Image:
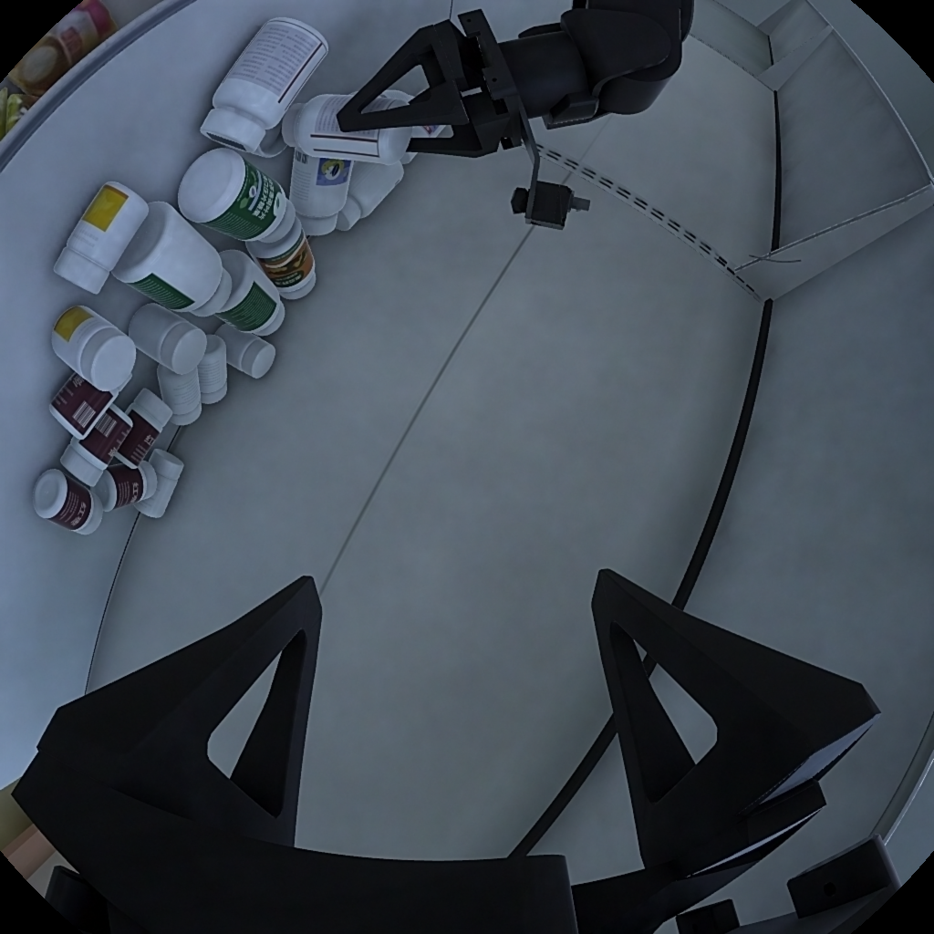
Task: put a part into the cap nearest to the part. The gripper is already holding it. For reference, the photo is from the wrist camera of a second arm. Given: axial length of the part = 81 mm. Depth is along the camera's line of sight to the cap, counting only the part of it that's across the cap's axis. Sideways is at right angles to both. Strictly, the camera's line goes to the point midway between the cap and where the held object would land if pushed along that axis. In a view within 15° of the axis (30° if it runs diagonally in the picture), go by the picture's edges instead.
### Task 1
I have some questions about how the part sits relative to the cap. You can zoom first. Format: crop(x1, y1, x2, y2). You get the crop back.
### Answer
crop(190, 20, 410, 240)
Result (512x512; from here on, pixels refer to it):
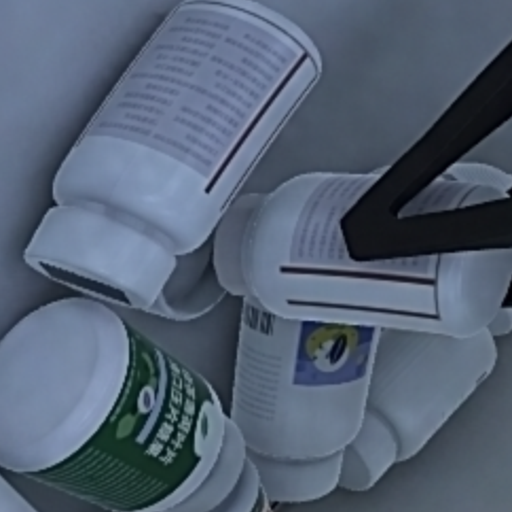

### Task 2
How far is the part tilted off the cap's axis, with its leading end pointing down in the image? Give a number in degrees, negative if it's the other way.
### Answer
11

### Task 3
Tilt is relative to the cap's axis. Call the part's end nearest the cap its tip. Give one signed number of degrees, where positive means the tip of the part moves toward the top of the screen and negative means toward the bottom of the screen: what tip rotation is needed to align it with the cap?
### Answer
11
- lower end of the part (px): (245, 244)
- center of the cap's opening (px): (202, 262)
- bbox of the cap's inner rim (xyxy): [161, 209, 242, 314]
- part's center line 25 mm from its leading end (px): (315, 246)
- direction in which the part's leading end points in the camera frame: [-0.95, -0.31, 0.00]
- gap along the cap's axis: 9.3 mm
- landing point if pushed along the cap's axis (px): (223, 239)
